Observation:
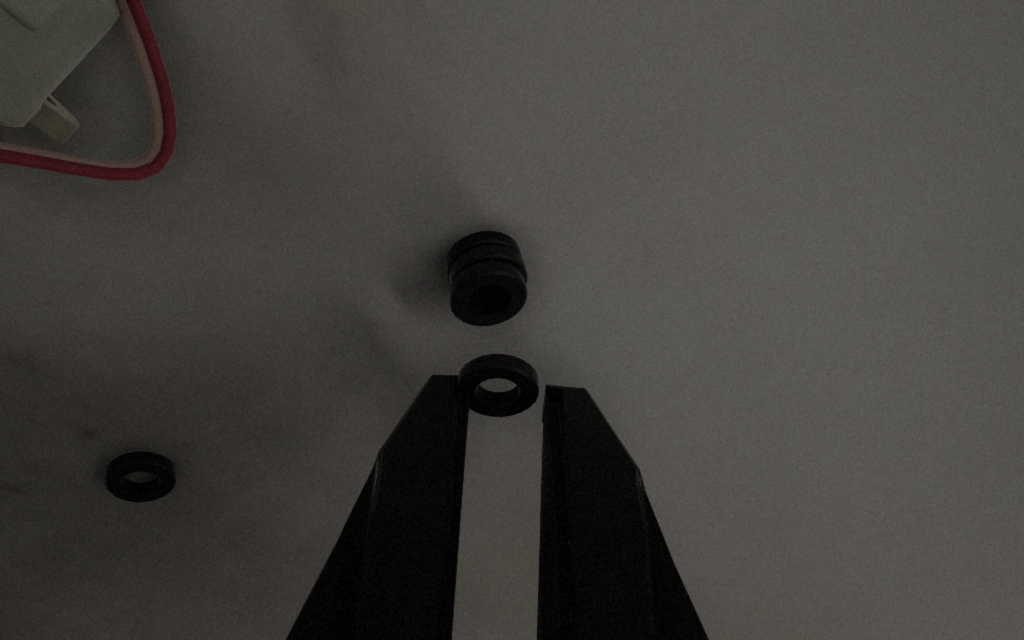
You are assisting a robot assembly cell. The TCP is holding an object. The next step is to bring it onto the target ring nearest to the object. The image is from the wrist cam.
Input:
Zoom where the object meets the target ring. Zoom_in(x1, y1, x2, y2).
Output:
zoom_in(350, 220, 590, 460)
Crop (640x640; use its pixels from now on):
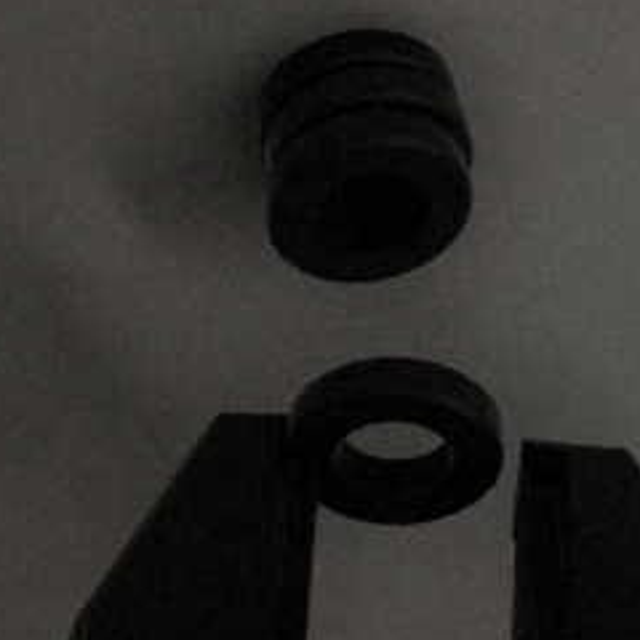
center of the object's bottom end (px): [395, 423]
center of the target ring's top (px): [371, 215]
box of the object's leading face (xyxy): [287, 353, 503, 490]
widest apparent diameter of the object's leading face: 216 px
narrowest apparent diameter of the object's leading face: 137 px
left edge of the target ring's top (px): [268, 239]
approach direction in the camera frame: [-0.18, -0.72, 0.67]
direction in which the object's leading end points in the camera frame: [0.01, -0.74, 0.68]
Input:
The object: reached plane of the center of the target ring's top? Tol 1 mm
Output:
no
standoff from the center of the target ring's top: 9.6 mm
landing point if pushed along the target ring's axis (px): [359, 266]
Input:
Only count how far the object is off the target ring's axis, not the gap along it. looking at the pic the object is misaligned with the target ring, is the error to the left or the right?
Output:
to the left
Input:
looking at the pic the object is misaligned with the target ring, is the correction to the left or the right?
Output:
to the right
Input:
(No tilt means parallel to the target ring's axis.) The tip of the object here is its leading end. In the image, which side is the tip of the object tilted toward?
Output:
Right
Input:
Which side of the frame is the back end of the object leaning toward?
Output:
Left
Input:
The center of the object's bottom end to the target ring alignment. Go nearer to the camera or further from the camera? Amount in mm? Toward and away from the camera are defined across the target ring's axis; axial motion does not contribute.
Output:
3.1 mm nearer
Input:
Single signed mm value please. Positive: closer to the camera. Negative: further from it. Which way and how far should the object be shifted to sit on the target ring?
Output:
3.1
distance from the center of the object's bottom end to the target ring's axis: 3.3 mm
